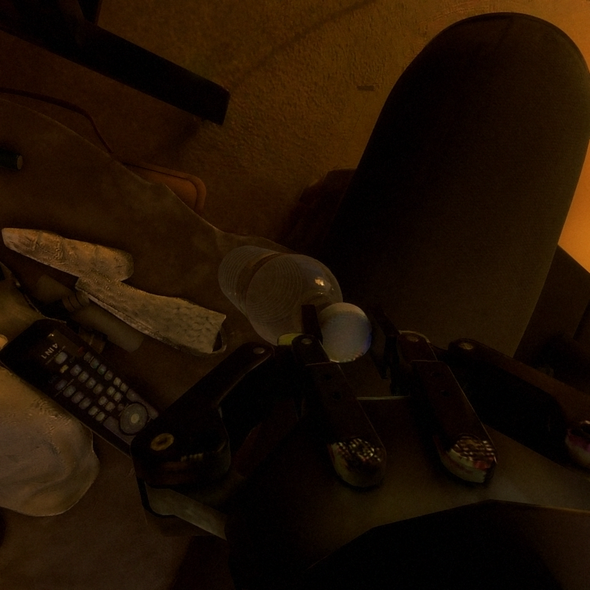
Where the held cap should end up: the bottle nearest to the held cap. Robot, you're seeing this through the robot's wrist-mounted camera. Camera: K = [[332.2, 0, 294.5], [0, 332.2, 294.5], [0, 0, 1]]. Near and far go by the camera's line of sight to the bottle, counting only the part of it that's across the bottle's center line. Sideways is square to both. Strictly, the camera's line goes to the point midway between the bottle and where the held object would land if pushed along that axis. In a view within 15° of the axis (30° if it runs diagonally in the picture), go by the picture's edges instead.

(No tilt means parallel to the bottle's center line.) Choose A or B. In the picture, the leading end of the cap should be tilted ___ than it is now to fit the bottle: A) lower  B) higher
A
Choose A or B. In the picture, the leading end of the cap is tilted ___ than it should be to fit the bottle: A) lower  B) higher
B
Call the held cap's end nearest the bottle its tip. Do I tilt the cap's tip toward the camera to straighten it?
Yes.
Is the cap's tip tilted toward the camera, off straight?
No.
